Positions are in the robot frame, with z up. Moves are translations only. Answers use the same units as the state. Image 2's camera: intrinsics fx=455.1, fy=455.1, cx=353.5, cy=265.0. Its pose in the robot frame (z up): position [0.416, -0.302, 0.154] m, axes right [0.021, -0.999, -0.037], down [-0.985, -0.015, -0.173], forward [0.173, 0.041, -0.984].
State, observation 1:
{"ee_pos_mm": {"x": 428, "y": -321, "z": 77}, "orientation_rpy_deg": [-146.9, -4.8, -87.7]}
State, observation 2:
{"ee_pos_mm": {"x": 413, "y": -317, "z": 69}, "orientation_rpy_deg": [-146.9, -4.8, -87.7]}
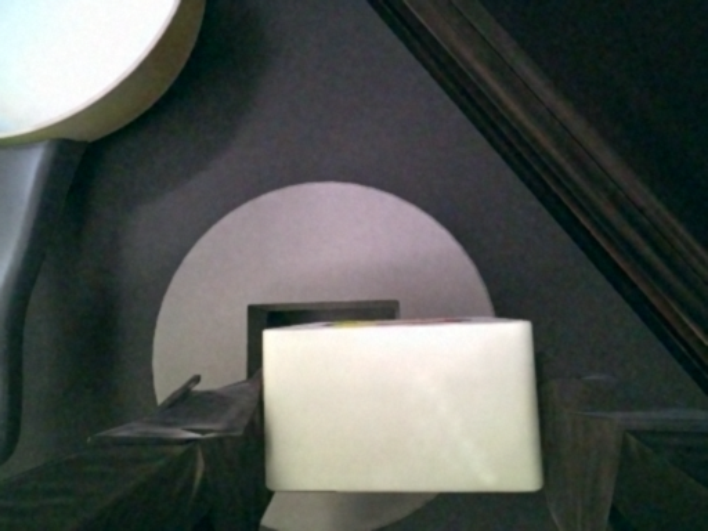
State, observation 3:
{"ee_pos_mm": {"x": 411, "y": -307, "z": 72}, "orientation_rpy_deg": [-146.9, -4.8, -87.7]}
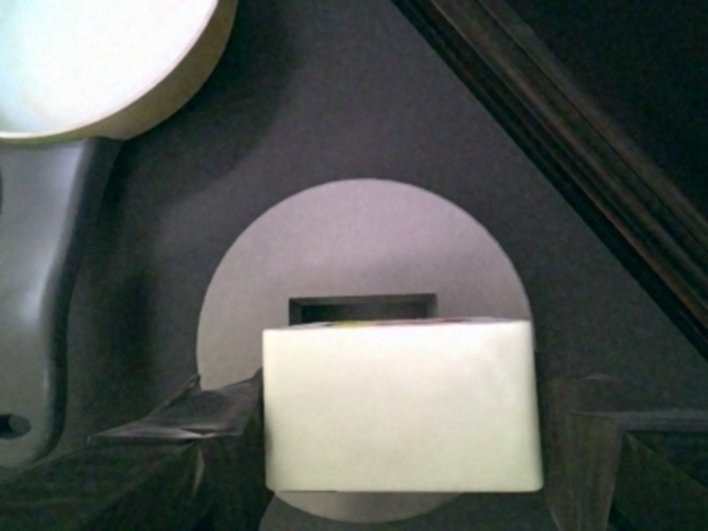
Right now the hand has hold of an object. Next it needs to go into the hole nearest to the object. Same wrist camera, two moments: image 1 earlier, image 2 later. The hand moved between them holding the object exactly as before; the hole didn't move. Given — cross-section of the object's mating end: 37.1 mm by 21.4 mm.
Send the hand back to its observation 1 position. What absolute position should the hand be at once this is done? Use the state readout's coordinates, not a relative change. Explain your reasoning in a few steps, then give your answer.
Now at {"x": 411, "y": -307, "z": 72}
Move by {"x": 17, "y": -14, "z": 5}
x: 411 + 17 = 428
y: -307 - 14 = -321
z: 72 + 5 = 77
=> {"x": 428, "y": -321, "z": 77}
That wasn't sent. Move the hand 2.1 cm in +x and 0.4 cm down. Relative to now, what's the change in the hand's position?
{"x": 21, "y": 0, "z": -4}
